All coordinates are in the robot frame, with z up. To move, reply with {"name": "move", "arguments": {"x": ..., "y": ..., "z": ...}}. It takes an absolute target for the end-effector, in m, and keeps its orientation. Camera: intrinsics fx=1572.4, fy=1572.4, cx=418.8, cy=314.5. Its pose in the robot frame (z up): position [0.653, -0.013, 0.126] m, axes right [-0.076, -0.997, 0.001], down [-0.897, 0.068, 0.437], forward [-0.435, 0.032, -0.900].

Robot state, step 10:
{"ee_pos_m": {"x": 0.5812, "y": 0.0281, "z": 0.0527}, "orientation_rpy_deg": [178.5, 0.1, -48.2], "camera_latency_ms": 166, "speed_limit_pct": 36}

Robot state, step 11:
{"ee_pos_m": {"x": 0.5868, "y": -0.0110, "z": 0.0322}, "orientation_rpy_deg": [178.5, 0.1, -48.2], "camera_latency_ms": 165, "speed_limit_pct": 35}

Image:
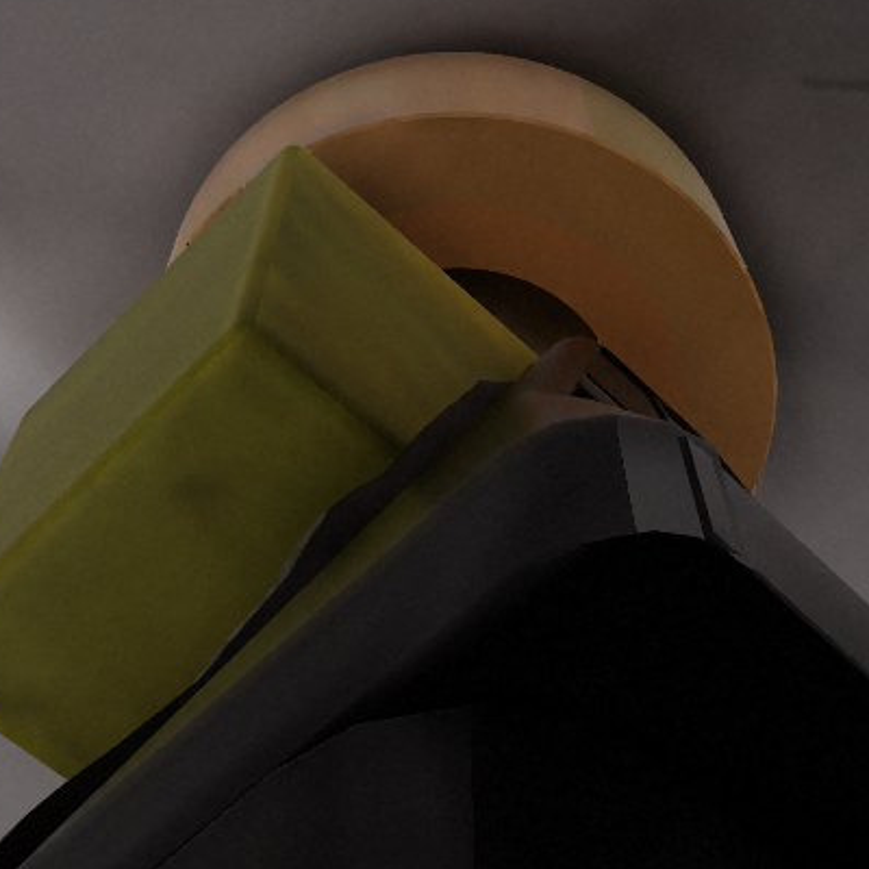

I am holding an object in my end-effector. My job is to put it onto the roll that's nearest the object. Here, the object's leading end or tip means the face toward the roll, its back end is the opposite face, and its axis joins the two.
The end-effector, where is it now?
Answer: {"x": 0.5868, "y": -0.0110, "z": 0.0322}
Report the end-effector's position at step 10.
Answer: {"x": 0.5812, "y": 0.0281, "z": 0.0527}
